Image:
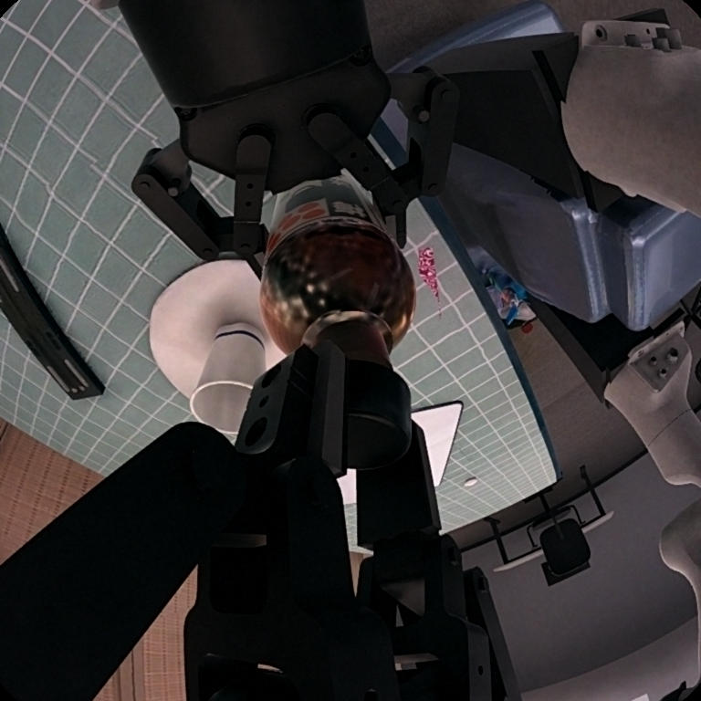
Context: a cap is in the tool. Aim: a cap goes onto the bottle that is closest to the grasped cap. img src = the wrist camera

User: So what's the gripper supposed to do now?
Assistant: Tilt the cap's back end 13° right and 3° farther from the camera, pivoting on its leading end. Then slide it straight on.
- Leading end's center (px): (358, 397)
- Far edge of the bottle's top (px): (358, 405)
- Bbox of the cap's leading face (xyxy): [306, 358, 410, 427]
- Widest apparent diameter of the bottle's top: 82 px
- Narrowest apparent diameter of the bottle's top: 55 px
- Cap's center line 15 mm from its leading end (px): (353, 440)
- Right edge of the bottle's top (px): (394, 373)
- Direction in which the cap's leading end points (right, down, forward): [0.10, -0.67, 0.74]
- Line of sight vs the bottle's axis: 49°
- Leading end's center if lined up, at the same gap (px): (356, 397)
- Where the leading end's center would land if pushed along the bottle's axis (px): (355, 381)
